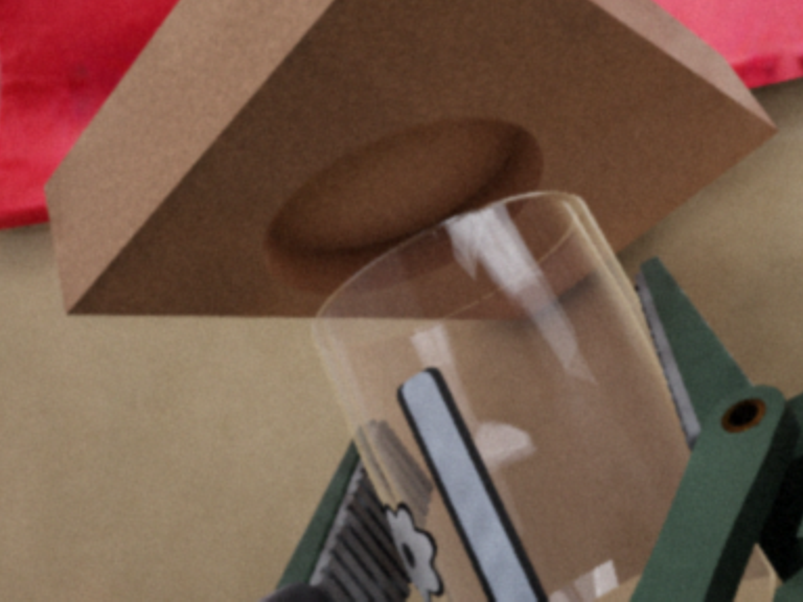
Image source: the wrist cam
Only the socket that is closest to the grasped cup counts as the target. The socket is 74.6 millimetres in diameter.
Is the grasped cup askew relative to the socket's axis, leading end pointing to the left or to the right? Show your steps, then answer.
Leading end at [453, 274]
50 mm back along its center line: [554, 479]
If it were straight, that would be at [547, 481]
The difference has a component of 8.2 px to the right
At about 4.89 px/mm, that's 8.2 / 4.89 = 1.7 mm
Its back end leans asin(1.7 / 50) = 2° that way, so its leading end points to the left
Answer: Left
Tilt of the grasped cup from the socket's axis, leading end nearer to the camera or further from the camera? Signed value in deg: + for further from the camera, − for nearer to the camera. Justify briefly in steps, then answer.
If it were straight, the grasped cup would be seen about 67° from end-on
It's seen about 73° from end-on
Its back end leans 73 - 67 = 6° further from the camera, so its leading end points nearer to the camera
Answer: -6
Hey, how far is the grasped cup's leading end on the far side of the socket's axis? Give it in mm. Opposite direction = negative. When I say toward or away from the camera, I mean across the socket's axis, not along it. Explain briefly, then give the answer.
Leading end at [453, 274], socket at [411, 215]
Gap along the axis ≈ 23.3 mm
Pushed straight in, it lands at [417, 194]
Its miss has a component of 17.0 px nearer to the camera
Scale that way ≈ 1.94 px/mm
Offset = 17.0 / 1.94 = 8.8 mm
Answer: -8.8
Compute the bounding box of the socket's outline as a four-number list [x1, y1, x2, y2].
[263, 118, 543, 294]
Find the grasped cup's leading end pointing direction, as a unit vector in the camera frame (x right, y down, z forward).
[-0.45, -0.82, 0.34]
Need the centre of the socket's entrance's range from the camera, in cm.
19.2 cm
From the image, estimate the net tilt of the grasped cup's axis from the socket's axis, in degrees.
6 degrees
